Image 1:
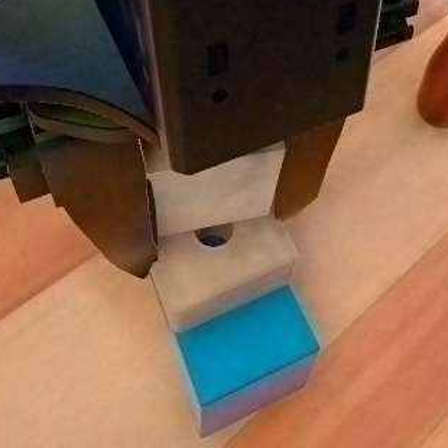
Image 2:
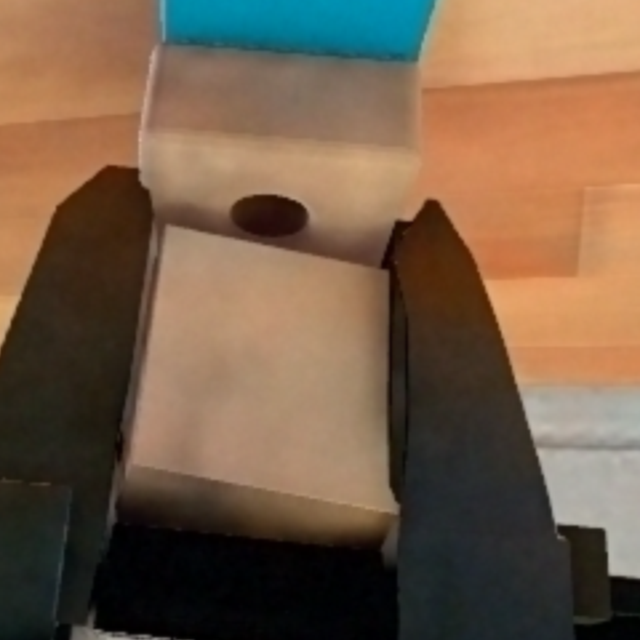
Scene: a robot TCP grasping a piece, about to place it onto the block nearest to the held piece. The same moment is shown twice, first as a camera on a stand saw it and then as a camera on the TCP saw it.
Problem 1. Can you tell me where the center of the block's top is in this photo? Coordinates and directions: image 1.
(212, 224)

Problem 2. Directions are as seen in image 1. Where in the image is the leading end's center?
(191, 169)

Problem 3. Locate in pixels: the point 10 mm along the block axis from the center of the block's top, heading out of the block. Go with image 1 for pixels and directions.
(212, 202)

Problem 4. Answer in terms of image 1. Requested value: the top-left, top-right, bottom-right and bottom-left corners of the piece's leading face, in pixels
(119, 127), (238, 108), (269, 214), (135, 241)

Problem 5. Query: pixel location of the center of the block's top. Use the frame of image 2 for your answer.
(269, 222)

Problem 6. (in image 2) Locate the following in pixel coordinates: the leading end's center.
(262, 315)

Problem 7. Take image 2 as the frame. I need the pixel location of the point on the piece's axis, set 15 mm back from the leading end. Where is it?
(253, 426)

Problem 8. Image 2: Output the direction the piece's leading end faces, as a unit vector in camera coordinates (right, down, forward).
[0.12, -0.80, 0.58]

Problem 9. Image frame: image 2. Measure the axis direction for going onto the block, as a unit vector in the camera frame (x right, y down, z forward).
[0.12, -0.84, 0.52]

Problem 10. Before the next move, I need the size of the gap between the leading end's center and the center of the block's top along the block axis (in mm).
6 mm

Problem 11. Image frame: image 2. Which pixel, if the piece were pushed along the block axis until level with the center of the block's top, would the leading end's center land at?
(265, 274)

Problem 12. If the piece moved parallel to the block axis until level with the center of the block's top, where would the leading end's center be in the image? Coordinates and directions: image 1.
(191, 182)

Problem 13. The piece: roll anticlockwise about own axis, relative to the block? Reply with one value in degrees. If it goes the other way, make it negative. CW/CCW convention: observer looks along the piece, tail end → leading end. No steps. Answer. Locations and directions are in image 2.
-11

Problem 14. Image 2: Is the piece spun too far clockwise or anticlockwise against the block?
clockwise

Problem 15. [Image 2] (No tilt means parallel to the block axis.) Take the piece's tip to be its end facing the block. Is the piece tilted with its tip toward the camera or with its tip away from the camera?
It's tilted 4° with its tip away from the camera.

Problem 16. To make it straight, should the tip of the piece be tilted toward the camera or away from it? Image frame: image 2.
The tip should be tilted 4° toward the camera.

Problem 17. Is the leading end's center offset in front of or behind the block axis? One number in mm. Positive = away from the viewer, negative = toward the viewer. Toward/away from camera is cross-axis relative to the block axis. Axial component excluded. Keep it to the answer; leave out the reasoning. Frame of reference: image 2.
+12

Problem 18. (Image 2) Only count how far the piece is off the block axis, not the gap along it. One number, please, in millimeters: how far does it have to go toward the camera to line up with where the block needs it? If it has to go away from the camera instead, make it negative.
+12 mm

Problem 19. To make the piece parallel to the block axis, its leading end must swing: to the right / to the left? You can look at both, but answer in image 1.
Right

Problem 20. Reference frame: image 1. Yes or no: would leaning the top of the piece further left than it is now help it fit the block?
yes
